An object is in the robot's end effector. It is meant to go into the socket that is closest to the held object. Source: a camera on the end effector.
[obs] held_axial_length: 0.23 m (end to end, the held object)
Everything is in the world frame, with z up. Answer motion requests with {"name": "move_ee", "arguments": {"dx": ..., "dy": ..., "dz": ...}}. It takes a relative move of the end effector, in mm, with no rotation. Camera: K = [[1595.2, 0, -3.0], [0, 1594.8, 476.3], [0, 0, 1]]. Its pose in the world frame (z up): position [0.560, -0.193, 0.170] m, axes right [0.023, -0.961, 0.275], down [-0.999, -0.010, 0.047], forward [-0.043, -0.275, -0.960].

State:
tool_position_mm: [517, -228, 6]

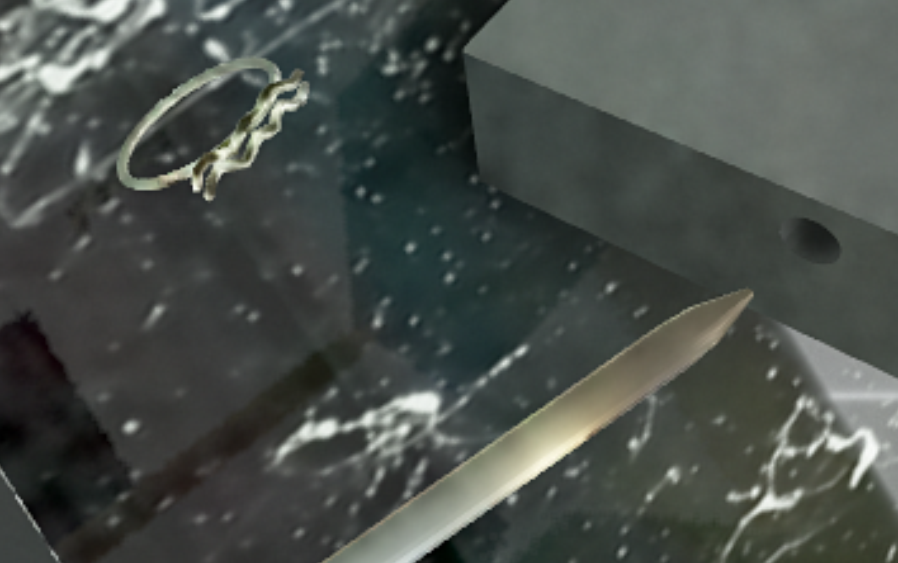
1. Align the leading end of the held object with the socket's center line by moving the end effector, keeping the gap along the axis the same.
{"name": "move_ee", "arguments": {"dx": 1, "dy": 1, "dz": 5}}
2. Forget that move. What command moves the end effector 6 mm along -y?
{"name": "move_ee", "arguments": {"dx": 0, "dy": -6, "dz": 0}}
